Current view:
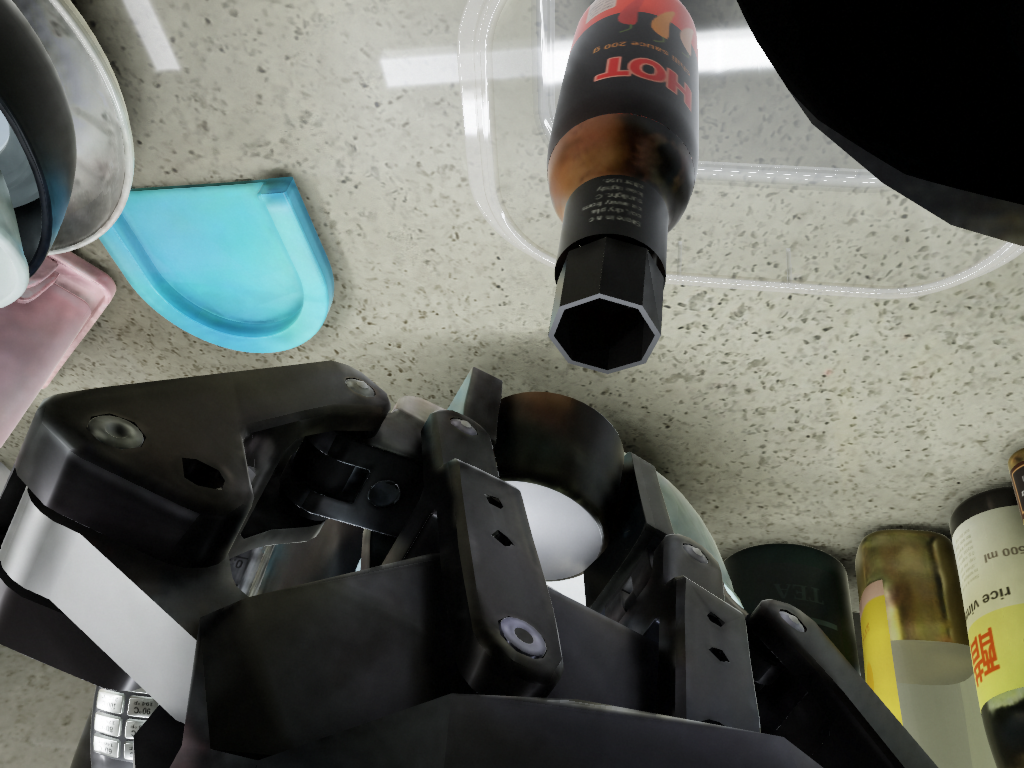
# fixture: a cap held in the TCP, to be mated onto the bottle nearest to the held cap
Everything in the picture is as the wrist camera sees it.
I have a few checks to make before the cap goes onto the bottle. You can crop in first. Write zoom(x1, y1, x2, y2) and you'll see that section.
zoom(380, 240, 760, 620)
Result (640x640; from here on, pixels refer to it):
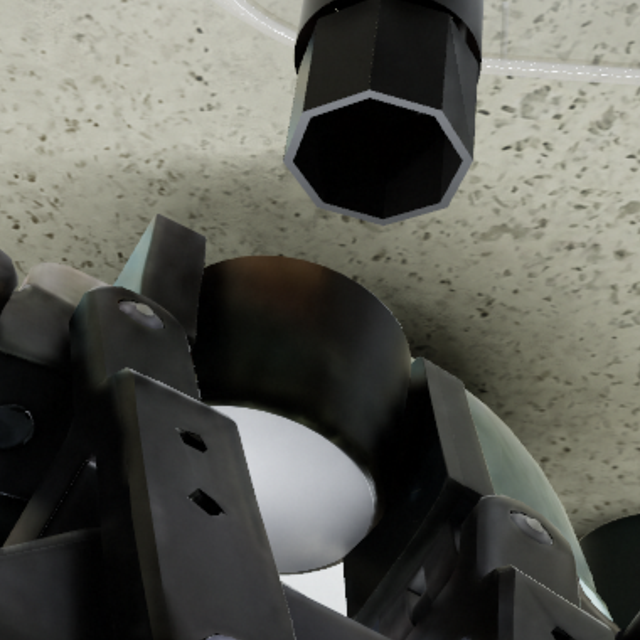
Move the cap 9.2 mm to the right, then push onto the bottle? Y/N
No. Swing the cap's back end 5° to the right and 7° further from the camera, pivoting on its leading end. Then make that move, and guide it straight on.
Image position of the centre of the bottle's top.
(376, 161)
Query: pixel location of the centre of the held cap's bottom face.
(285, 349)
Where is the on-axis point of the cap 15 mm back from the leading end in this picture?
(261, 432)
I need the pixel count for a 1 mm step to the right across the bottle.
6.7
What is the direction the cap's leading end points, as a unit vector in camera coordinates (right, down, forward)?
[0.23, -0.64, 0.73]
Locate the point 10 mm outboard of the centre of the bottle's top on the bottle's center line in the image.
(370, 210)
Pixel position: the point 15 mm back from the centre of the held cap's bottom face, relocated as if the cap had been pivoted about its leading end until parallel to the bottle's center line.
(270, 443)
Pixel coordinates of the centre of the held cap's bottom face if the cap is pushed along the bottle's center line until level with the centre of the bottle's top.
(315, 152)
